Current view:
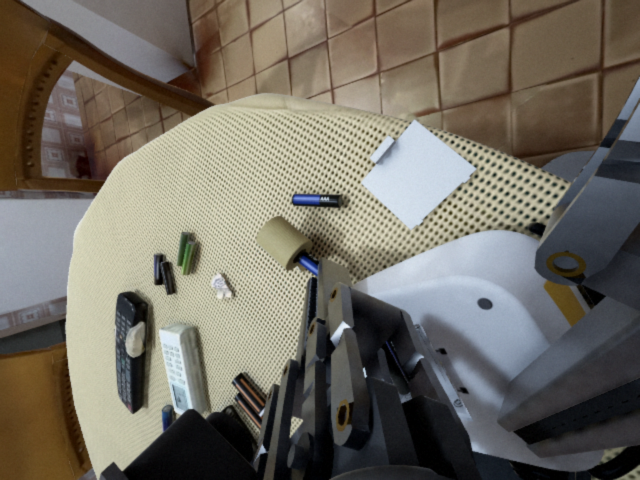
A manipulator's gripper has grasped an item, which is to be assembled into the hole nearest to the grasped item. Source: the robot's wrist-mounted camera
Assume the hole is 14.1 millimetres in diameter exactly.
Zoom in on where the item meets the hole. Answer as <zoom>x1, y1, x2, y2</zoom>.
<zoom>250, 190, 350, 290</zoom>
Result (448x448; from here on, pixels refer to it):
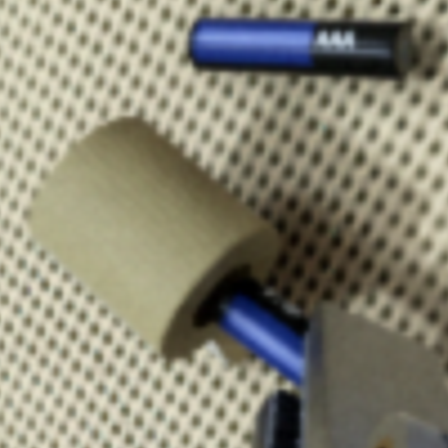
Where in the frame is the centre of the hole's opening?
(222, 296)
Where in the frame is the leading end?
(232, 298)
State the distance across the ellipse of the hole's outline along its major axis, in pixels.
84
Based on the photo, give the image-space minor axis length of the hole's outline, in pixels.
26
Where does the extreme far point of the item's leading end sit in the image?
(240, 305)
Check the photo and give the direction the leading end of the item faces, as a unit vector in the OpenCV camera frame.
[-0.78, -0.54, 0.32]
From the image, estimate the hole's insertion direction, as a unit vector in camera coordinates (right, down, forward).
[-0.74, -0.61, 0.29]
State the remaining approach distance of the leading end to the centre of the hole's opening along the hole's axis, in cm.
0.16 cm
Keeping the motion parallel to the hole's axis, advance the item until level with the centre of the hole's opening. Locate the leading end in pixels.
(225, 293)
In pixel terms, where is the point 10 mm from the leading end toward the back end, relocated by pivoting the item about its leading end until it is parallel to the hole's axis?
(275, 336)
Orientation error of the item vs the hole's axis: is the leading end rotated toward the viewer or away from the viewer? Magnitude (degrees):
2° away
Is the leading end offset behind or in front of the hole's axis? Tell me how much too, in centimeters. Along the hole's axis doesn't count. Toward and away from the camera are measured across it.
Can't tell exactly from this view: probably between 0.70 cm in front and 0.40 cm behind. A closer look or another angle would help.
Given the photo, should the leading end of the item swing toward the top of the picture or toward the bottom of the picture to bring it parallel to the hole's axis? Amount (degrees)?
4° up
